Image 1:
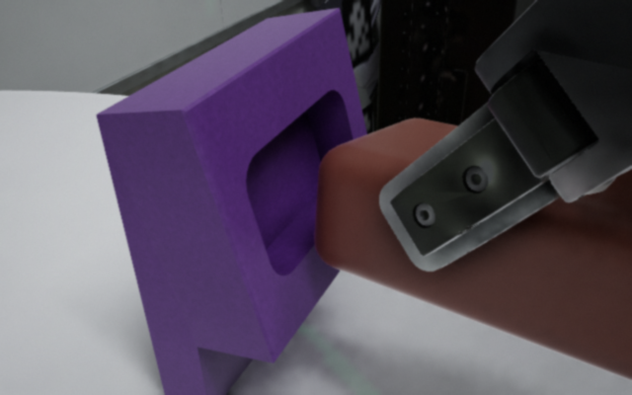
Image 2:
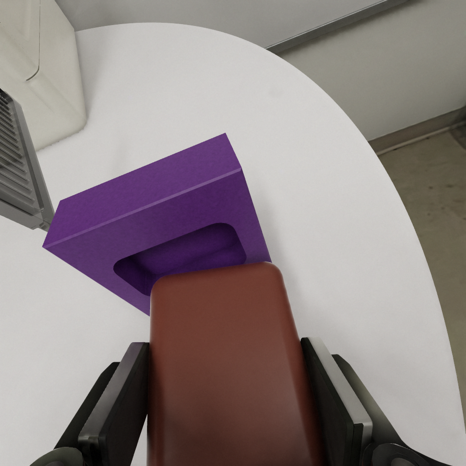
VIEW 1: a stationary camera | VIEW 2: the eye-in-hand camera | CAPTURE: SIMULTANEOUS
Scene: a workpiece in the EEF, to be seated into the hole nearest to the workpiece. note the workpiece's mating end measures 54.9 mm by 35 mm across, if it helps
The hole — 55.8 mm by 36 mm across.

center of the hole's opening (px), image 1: (311, 177)
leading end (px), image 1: (358, 182)
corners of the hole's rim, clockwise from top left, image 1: (238, 168), (339, 81), (363, 184), (278, 288)
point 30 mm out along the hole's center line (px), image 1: (410, 179)
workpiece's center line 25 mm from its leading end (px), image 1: (435, 204)
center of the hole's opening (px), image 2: (184, 264)
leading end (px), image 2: (217, 277)
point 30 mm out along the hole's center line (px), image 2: (192, 326)
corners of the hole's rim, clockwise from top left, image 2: (104, 265), (229, 217), (250, 263), (150, 299)
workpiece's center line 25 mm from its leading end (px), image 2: (224, 334)
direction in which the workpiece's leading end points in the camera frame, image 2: [-0.15, -0.85, 0.50]
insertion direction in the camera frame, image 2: [-0.23, -0.71, 0.66]
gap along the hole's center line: 8 mm
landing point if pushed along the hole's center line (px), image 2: (214, 263)
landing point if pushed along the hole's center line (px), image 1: (336, 181)

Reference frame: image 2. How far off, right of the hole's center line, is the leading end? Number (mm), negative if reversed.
14

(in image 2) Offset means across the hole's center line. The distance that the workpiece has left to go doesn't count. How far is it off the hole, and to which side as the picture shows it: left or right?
14 mm to the right

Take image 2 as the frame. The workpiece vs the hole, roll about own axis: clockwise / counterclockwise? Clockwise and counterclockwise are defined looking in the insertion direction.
clockwise

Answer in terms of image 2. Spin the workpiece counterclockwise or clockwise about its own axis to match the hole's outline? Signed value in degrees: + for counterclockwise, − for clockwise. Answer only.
14

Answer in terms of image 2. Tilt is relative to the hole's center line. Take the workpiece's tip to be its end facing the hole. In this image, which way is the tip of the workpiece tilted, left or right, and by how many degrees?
Right, 4 degrees

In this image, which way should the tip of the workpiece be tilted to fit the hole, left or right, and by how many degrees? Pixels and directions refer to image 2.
Left, 4 degrees

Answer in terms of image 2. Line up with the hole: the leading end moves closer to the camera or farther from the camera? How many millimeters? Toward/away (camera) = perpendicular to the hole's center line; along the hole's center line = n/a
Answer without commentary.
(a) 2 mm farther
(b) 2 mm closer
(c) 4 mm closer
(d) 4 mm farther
c

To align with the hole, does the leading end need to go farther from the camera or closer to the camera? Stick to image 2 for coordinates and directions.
closer

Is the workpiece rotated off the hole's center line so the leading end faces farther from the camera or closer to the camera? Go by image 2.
closer

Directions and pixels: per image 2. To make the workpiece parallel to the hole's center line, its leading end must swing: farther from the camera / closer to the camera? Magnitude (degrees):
12 degrees farther

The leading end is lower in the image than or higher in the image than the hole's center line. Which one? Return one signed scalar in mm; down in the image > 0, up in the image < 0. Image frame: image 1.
1

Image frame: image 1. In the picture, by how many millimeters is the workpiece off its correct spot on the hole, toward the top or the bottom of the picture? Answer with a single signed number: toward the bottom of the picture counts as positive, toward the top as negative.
+1 mm

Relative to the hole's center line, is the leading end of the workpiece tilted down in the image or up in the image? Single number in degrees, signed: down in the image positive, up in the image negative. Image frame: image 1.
-13

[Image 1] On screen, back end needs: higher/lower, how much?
Higher, 13°
